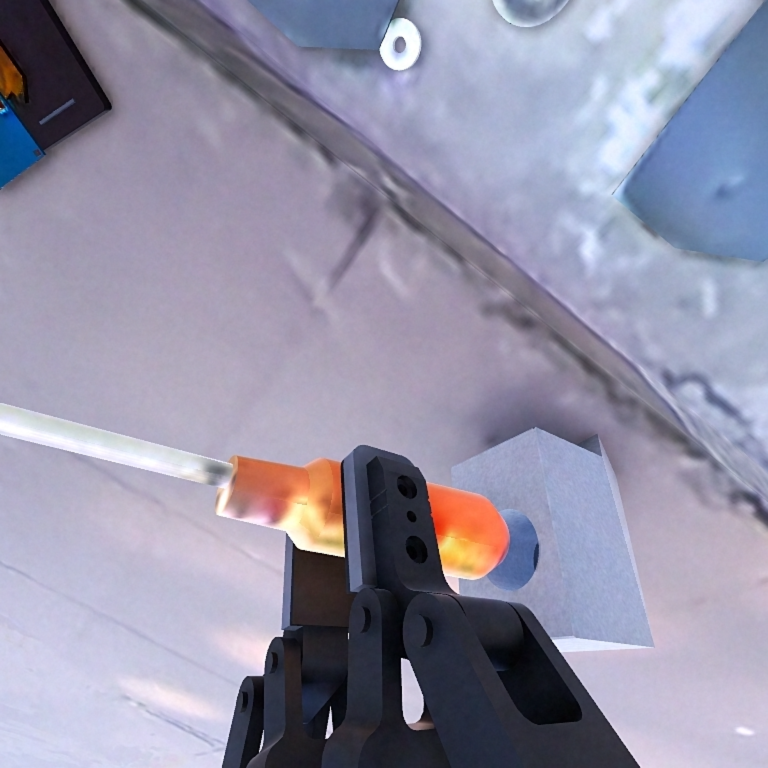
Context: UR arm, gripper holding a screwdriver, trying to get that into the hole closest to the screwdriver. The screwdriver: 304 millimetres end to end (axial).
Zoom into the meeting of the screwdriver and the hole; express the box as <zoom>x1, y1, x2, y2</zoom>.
<zoom>250, 280, 680, 710</zoom>
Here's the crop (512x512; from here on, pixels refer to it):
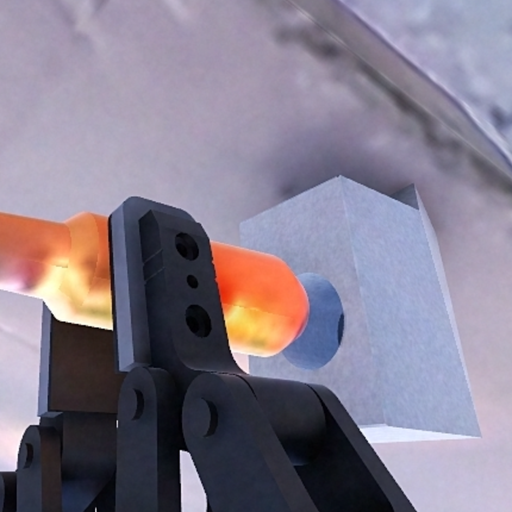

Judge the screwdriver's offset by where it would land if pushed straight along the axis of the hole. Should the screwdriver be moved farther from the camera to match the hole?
Yes

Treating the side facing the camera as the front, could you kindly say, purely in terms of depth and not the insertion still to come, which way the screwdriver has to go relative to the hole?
Toward the back

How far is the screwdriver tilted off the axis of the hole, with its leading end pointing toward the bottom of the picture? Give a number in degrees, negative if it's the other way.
-1.1

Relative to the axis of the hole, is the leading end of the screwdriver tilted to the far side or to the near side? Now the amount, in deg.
0.0°

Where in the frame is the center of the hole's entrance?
[306, 319]

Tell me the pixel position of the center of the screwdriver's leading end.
[286, 308]

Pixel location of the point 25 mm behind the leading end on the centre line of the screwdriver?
[223, 294]

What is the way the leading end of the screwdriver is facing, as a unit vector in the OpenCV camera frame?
[0.82, 0.32, 0.47]

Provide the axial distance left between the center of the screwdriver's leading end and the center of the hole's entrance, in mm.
21.3

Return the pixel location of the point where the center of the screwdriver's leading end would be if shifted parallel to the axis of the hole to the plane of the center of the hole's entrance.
[333, 320]
